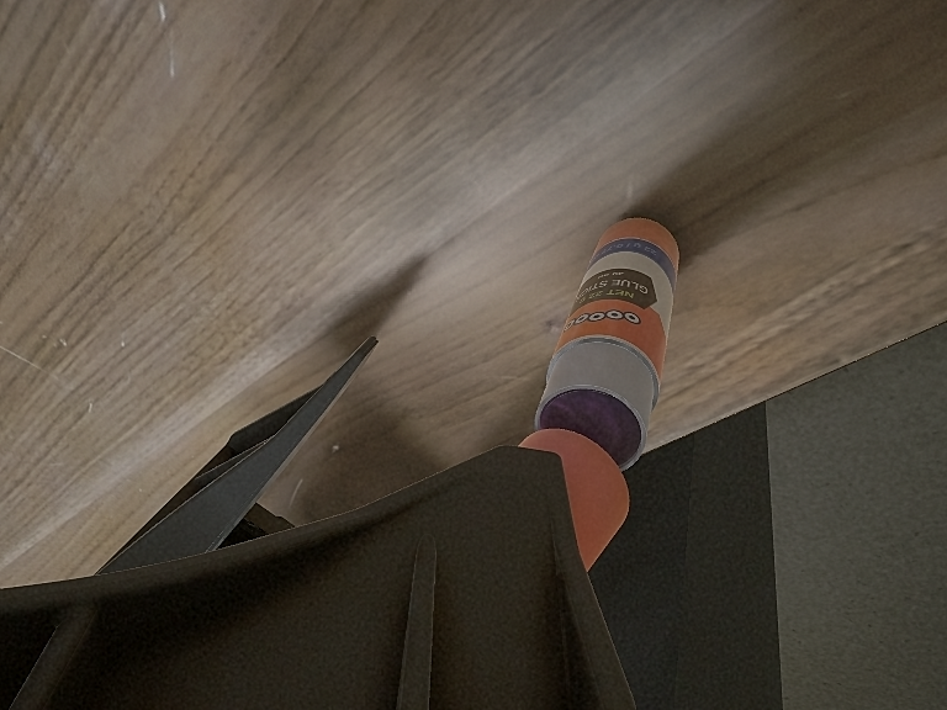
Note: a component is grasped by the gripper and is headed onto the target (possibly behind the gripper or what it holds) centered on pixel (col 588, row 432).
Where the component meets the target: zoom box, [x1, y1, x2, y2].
[460, 320, 720, 580]
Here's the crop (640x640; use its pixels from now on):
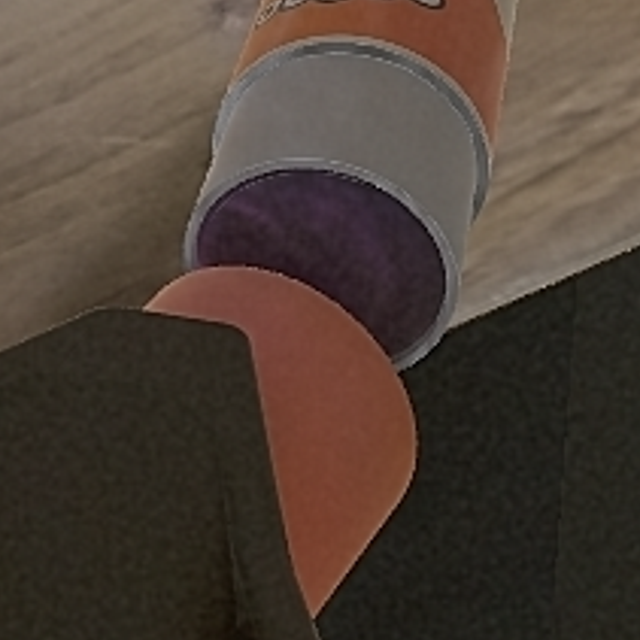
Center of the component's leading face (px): (270, 402)
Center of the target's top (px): (317, 275)
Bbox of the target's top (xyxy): [181, 159, 458, 384]
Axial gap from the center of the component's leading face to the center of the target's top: 9 mm
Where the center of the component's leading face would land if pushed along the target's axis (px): (288, 337)

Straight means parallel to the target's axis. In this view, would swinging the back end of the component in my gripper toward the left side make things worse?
Yes

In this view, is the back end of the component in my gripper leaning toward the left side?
Yes

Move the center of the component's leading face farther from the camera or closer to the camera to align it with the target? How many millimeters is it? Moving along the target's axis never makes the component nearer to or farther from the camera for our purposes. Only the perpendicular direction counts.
Closer, 8 mm

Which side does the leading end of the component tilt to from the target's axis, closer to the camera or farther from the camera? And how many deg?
Farther, 1°
